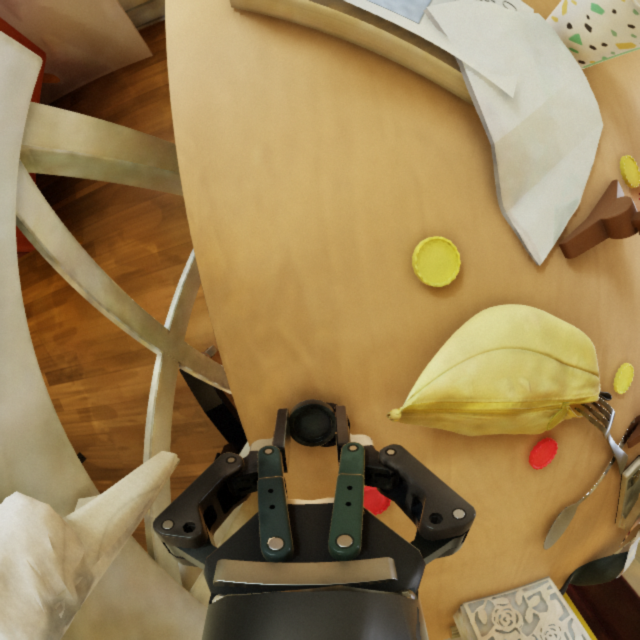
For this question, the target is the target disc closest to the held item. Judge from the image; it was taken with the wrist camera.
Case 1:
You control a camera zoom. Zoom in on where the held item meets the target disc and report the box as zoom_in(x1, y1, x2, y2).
zoom_in(240, 350, 380, 490)
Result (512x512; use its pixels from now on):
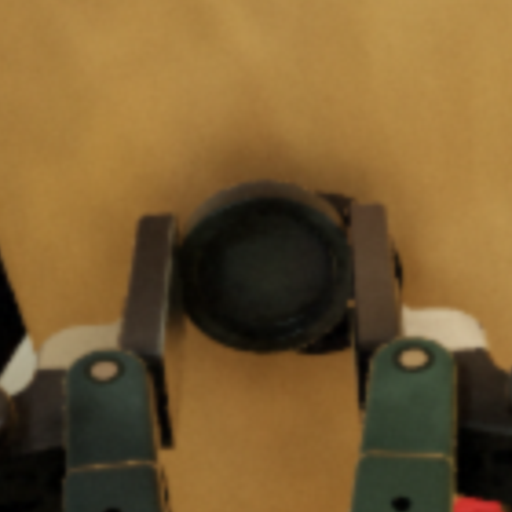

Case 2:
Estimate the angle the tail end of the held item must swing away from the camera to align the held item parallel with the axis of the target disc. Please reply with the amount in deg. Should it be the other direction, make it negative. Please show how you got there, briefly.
If it were straight, the held item would be seen about 29° from end-on
It's seen about 29° from end-on
Its tail end leans 29 - 29 = 0°
Final answer: 0

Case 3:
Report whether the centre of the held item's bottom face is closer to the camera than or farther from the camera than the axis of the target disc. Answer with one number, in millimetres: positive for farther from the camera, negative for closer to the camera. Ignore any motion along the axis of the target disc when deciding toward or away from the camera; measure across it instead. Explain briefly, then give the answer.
Leading end at (264, 258), target disc at (317, 285)
Gap along the axis ≈ 3.1 mm
Pushed straight on, it lands at (264, 250)
Its miss has a component of 38.1 px closer to the camera
Scale that way ≈ 4.78 px/mm
Offset = 38.1 / 4.78 = 8.0 mm
Final answer: -8.0

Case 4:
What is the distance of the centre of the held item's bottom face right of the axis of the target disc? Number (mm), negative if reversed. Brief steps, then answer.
Leading end at (264, 258), target disc at (317, 285)
Gap along the axis ≈ 3.1 mm
Pushed straight on, it lands at (264, 250)
Its miss has a component of 50.0 px left
Scale that way ≈ 5.56 px/mm
Offset = 50.0 / 5.56 = 9.0 mm
Final answer: -9.0
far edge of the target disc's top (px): (321, 356)
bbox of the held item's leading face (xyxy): [175, 179, 353, 332]
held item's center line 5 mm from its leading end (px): (265, 272)
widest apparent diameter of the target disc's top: 173 px
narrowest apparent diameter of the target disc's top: 146 px
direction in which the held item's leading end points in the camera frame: [-0.05, -0.19, 0.98]
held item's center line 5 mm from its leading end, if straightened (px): (265, 272)
